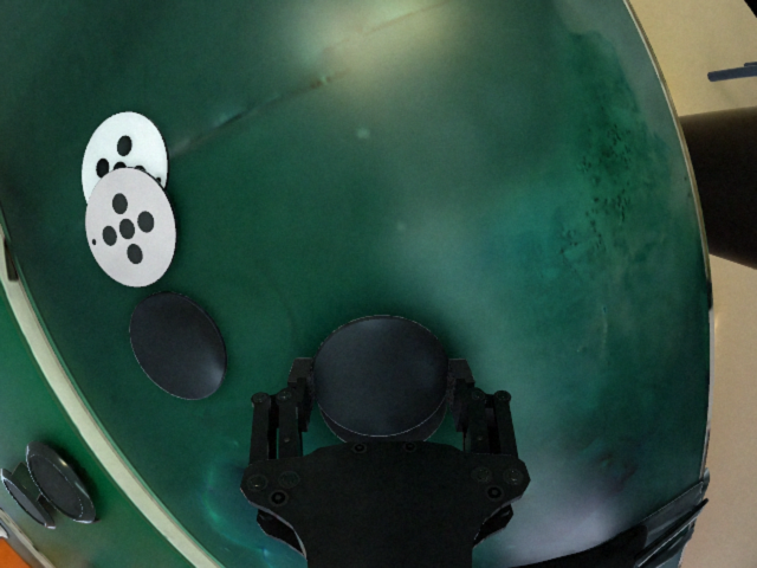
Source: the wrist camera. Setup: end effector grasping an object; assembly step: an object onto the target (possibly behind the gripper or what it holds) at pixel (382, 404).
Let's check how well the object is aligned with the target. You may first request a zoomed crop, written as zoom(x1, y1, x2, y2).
zoom(140, 228, 480, 568)
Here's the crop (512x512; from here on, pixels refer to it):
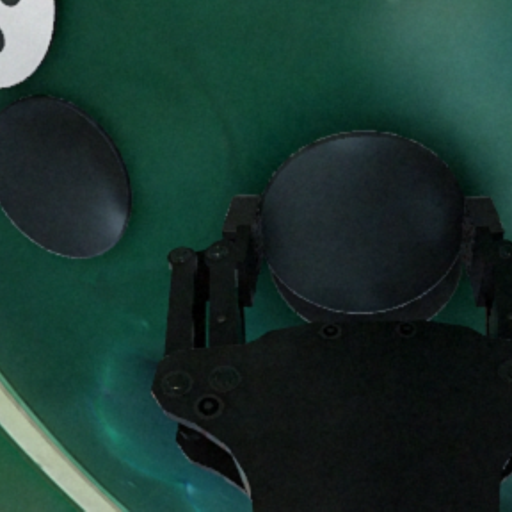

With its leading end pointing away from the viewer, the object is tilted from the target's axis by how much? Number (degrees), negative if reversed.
-1

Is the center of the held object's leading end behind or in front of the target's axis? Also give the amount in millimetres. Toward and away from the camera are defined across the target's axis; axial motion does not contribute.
16.9 mm in front

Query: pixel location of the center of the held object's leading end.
(362, 227)

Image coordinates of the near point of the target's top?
(372, 176)

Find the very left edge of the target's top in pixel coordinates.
(267, 256)

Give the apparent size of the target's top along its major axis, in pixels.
196

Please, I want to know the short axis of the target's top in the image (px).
161

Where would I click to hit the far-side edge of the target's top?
(359, 339)

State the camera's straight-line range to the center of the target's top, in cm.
18.6 cm

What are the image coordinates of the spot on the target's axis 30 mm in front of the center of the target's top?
(361, 324)

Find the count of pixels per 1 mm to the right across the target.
3.1

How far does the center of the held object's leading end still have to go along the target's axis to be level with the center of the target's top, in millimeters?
4.5 mm

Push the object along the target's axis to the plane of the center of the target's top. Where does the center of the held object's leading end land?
(363, 220)

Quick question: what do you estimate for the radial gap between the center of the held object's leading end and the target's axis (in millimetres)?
17.0
